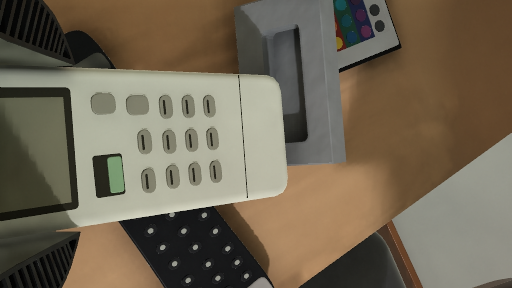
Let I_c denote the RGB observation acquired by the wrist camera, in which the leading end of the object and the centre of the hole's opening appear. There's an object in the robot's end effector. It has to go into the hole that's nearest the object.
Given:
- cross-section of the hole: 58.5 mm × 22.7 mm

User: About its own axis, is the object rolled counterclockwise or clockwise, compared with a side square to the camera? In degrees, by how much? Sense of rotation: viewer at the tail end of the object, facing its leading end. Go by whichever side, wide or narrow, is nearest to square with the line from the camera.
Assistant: Counterclockwise, 2°

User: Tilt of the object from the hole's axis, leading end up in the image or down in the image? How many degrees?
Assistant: Up, 1°

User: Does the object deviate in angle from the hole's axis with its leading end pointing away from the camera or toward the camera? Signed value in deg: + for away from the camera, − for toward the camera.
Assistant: -13
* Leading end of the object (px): (272, 135)
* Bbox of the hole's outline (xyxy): [260, 22, 308, 144]
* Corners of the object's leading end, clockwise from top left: (255, 88), (282, 82), (291, 186), (263, 185)
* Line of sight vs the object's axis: 48°
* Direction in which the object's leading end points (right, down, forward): [0.76, -0.06, 0.64]
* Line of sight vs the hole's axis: 33°
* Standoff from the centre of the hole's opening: 10.7 mm
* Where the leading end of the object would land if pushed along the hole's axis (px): (284, 134)
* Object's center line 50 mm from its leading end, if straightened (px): (203, 140)
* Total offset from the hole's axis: 25.0 mm
